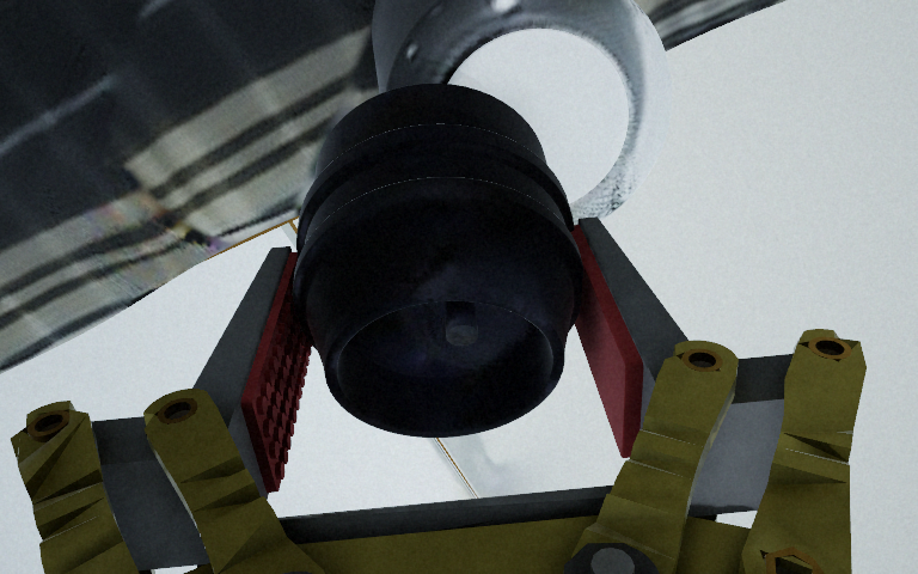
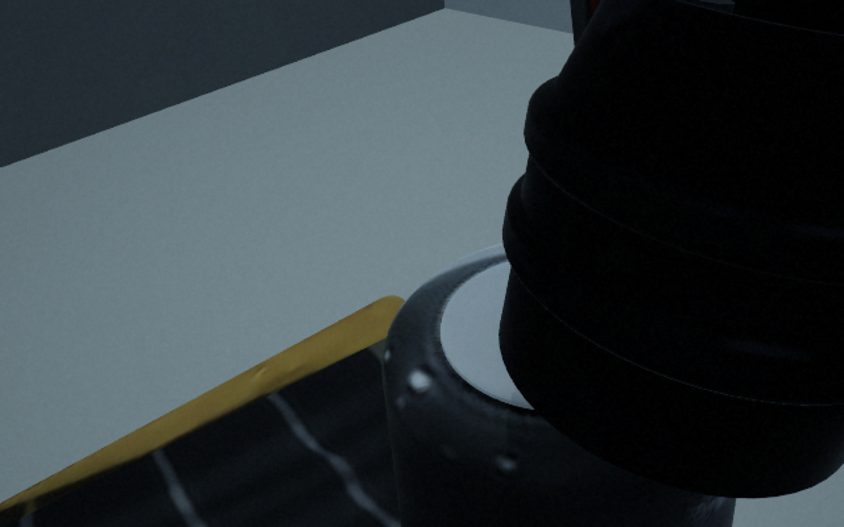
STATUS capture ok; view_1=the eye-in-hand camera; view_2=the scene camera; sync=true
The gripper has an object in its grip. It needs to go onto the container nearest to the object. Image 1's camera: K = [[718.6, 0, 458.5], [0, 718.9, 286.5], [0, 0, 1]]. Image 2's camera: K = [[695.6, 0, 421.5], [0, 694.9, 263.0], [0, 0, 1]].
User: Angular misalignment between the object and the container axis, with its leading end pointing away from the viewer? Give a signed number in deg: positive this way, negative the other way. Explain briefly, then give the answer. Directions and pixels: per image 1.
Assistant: If it were straight, the object would be seen about 26° from end-on
It's seen about 39° from end-on
Its tail end leans 39 - 26 = 13° away from the viewer, so its leading end points toward the viewer
Final answer: -13

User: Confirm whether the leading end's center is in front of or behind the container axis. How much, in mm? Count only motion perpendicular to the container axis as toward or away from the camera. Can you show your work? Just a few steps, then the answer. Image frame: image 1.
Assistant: Image 1: leading end at (432, 184), container at (532, 126)
Image 2: leading end at (666, 362), container at (555, 321)
Let g be the gap along the axis, d the offset away from image 1's camera, and s the offset to the right in image 1
s ≈ -28.5 mm
In image 1 it looks 4.2 mm out along the axis: 0.39 g + 0.91 d + 0.18 s = 4.2
In image 2 it looks -7.1 mm out along the axis: 0.76 g + 0.31 d + 0.57 s = -7.1
Solving: g = 9.5 mm, d = 6.2 mm
Final answer: 6.2 mm behind
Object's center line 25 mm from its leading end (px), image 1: (437, 251)
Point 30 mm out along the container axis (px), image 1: (550, 175)
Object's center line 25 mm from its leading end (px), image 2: (711, 238)
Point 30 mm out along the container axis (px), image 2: (553, 199)
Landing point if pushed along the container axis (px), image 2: (662, 400)
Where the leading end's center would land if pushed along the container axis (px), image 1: (431, 169)

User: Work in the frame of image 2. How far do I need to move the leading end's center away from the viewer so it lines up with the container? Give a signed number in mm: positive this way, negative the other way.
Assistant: 20.3

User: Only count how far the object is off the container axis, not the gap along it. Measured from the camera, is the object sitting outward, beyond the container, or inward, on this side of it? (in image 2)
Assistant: Inward
